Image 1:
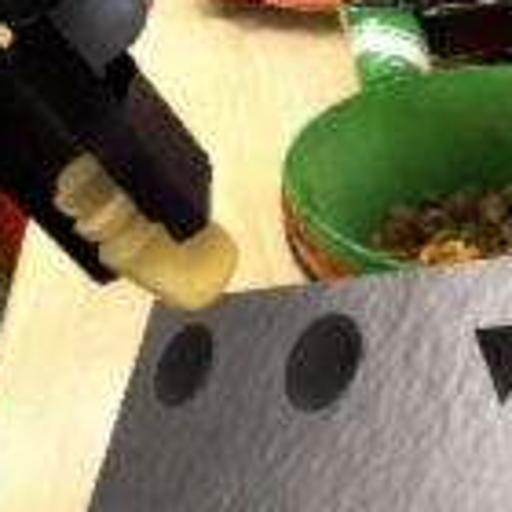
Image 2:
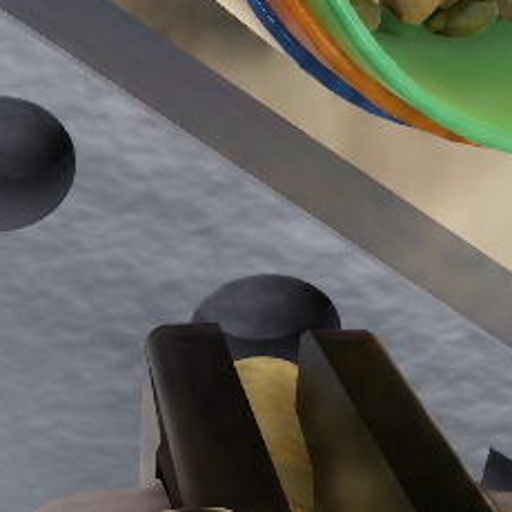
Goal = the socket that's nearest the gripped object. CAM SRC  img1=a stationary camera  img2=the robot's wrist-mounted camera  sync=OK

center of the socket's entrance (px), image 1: (321,361)
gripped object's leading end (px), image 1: (210,274)
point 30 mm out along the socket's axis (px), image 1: (189,285)
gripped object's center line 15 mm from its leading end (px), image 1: (141,226)
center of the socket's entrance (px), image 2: (264,337)
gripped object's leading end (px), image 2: (253,407)
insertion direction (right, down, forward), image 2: [0.13, -0.48, 0.87]
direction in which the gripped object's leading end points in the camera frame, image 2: [0.07, -0.47, 0.88]
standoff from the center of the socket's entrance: 22.1 mm
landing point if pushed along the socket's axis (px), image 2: (253,272)
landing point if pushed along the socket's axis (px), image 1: (302,329)
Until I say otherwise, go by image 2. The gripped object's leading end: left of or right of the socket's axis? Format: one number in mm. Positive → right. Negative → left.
-1.1
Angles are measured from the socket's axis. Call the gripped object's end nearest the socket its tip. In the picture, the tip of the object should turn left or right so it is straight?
right
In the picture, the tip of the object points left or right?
left
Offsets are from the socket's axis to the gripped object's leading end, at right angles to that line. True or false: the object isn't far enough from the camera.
True
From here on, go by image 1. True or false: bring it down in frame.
True
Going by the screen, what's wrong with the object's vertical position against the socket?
It's high
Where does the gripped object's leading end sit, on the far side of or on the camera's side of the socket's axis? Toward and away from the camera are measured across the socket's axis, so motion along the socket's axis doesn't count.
far side
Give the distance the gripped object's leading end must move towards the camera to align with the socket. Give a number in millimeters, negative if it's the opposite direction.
8.1
